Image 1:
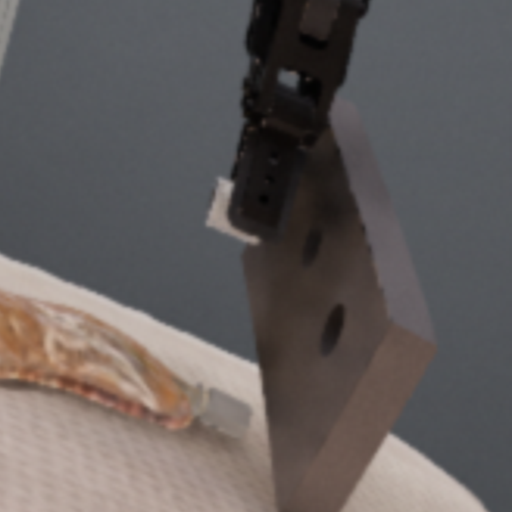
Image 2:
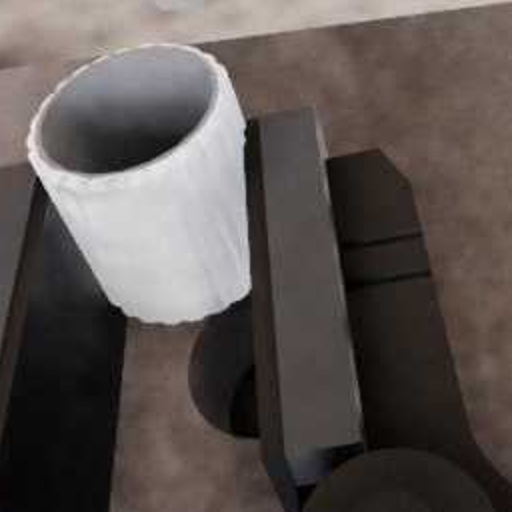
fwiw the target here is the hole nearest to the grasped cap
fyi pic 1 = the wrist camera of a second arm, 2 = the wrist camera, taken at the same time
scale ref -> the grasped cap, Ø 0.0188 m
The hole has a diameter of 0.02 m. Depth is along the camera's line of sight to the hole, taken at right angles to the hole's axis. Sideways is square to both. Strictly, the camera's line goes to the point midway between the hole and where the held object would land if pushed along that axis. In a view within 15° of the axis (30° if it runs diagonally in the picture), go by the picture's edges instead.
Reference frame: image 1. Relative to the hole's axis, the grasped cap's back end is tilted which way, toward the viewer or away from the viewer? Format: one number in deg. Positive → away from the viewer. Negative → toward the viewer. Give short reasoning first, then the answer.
If it were straight, the grasped cap would be seen about 76° from end-on
It's seen about 84° from end-on
Its back end leans 84 - 76 = 8° away from the viewer, so its leading end points toward the viewer
=> 8
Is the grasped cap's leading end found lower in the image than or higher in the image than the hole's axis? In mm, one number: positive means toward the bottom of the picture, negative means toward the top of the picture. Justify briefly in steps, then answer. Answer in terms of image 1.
Leading end at (264, 222), hole at (312, 245)
Gap along the axis ≈ 19.8 mm
Pushed straight in, it lands at (312, 246)
Its miss has a component of 0.9 px toward the bottom of the picture
Scale that way ≈ 2.58 px/mm
Offset = 0.9 / 2.58 = 0.3 mm
=> 0.3
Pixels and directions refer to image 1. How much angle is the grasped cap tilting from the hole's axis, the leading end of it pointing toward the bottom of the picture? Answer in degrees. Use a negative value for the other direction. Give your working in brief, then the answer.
Leading end at (264, 222)
20 mm back along its center line: (213, 201)
If it were straight, that would be at (215, 199)
The difference has a component of 2.2 px toward the bottom of the picture
At about 2.59 px/mm, that's 2.2 / 2.59 = 0.8 mm
Its back end leans asin(0.8 / 20) = 2° that way, so its leading end points toward the top of the picture
=> -2
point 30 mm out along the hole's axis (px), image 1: (239, 209)
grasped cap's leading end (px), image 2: (193, 255)
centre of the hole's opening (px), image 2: (268, 354)
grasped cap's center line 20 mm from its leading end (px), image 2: (127, 111)
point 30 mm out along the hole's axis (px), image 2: (150, 196)
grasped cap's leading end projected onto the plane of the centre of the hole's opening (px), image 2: (266, 352)
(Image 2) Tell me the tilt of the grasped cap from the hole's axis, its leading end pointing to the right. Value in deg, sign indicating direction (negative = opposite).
-8
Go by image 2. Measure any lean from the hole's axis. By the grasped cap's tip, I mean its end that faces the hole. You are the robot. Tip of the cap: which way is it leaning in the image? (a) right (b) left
b
